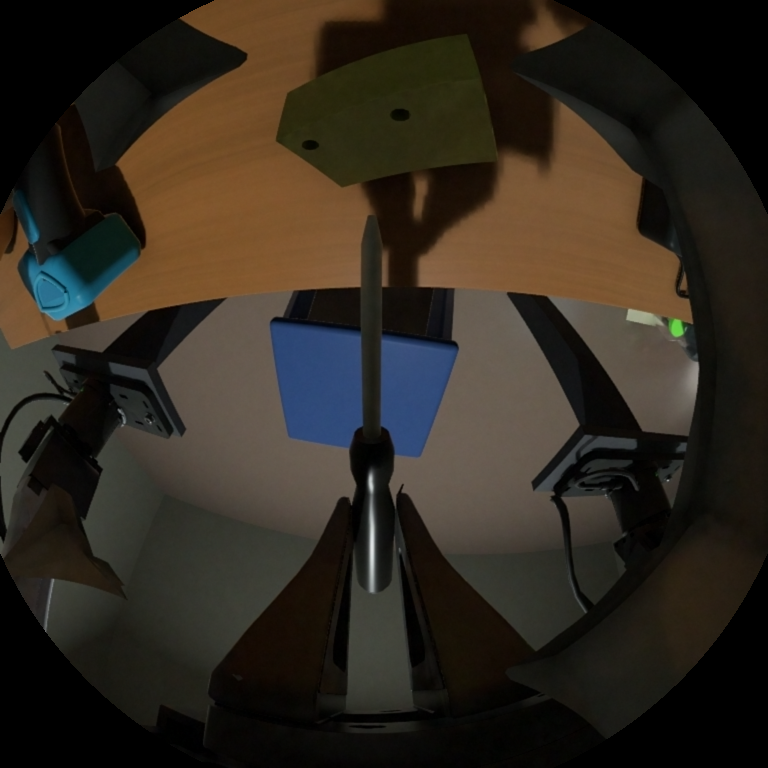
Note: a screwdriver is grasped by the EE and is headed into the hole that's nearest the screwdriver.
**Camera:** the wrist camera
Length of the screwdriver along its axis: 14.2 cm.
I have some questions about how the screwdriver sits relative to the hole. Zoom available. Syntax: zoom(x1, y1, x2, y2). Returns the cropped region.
zoom(200, 30, 520, 350)
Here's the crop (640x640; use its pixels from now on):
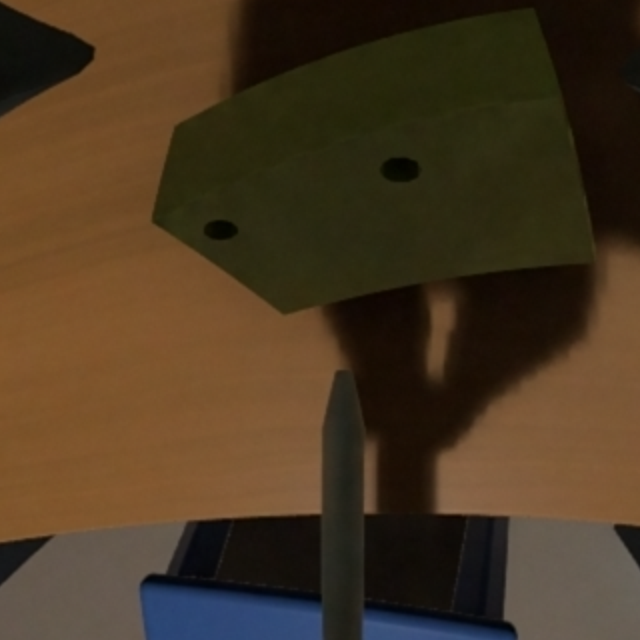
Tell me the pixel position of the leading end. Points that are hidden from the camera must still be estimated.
[343, 371]
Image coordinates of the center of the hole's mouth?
[400, 170]
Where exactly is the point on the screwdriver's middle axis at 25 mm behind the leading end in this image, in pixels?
[342, 582]
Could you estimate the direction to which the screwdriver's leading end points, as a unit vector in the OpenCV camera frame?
[0.01, -0.92, -0.39]
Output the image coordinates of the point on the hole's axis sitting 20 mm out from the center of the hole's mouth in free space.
[402, 277]
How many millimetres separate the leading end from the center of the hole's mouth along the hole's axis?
33.5 mm
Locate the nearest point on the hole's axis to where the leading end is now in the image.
[403, 371]
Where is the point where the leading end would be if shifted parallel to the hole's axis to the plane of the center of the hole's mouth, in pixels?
[349, 170]
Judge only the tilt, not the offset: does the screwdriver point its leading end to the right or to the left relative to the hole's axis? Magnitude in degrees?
0°
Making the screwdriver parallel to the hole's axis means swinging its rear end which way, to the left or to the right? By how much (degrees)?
0°
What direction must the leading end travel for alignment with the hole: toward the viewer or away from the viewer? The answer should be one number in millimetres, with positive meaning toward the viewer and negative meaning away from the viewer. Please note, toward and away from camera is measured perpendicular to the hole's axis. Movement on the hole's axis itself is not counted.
0.2
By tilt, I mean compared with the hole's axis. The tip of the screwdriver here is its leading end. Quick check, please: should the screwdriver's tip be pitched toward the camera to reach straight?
No
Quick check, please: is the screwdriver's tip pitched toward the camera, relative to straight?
Yes
